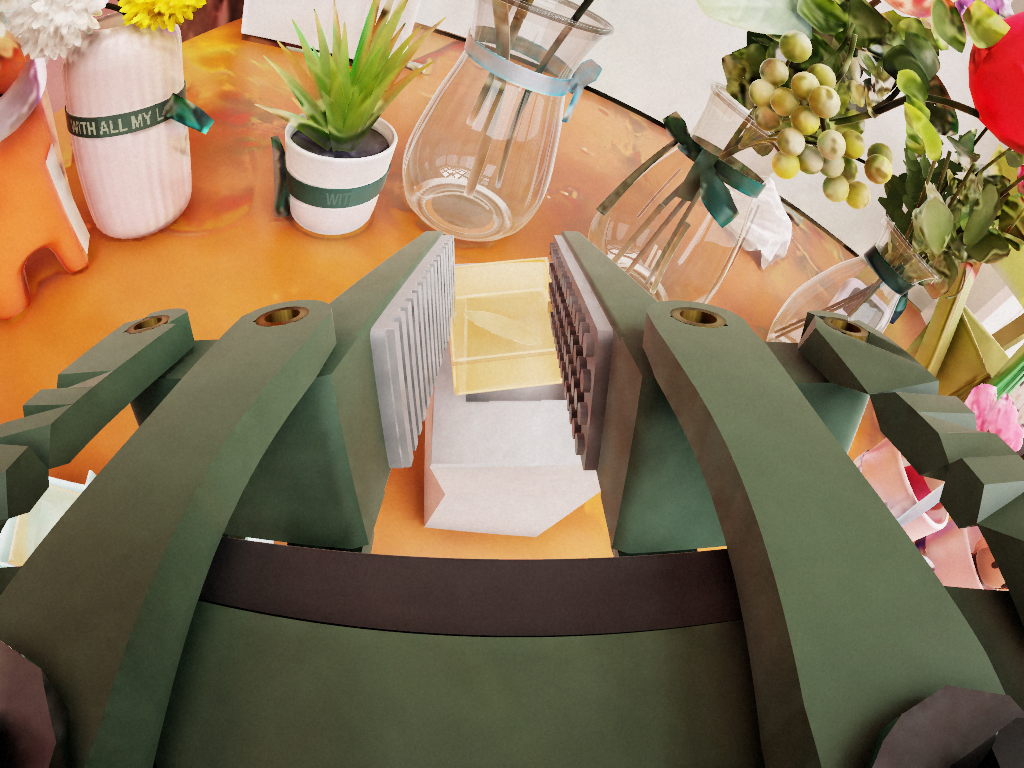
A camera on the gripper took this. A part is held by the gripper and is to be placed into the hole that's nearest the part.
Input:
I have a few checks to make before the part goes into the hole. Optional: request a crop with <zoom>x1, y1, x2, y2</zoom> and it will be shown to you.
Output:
<zoom>370, 190, 640, 460</zoom>
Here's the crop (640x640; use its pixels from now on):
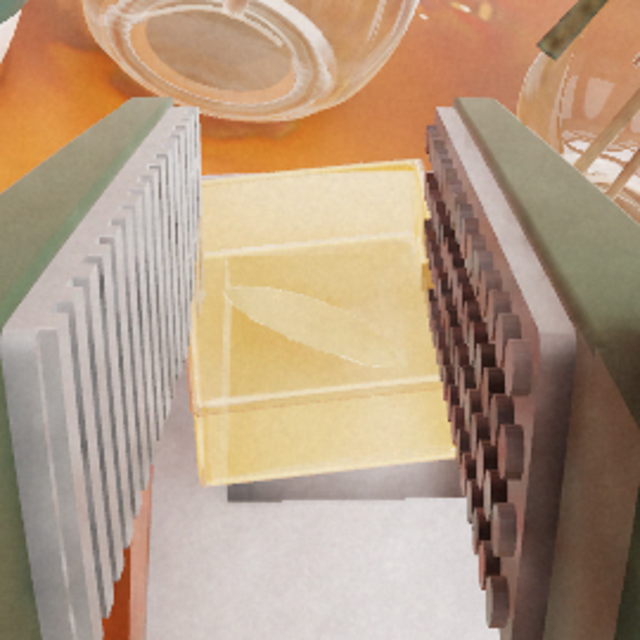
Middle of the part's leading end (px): (316, 352)
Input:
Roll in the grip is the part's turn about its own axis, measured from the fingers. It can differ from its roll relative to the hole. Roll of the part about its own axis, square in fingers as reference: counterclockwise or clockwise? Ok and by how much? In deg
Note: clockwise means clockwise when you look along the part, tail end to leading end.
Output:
Counterclockwise, 8°
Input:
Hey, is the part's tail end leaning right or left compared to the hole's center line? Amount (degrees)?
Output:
0°
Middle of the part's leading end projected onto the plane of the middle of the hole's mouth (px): (317, 358)
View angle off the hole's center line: 31°
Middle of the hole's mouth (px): (355, 369)
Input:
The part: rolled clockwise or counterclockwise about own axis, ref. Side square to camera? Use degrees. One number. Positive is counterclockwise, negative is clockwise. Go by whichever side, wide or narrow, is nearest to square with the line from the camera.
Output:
6
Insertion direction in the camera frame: [-0.01, 0.44, 0.90]
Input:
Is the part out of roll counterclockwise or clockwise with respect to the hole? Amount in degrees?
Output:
Counterclockwise, 6°
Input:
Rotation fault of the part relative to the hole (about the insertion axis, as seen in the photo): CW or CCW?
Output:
CCW
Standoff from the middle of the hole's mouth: 1.3 mm
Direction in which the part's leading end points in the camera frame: [0.00, 0.45, 0.89]
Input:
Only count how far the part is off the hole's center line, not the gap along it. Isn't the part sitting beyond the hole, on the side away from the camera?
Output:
Yes
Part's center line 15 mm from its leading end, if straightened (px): (315, 277)
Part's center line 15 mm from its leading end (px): (315, 275)
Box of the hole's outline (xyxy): [219, 253, 500, 502]
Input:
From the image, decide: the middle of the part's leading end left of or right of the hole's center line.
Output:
Left
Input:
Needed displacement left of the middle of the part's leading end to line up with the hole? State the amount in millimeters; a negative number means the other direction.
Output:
-4.5
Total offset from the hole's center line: 4.7 mm
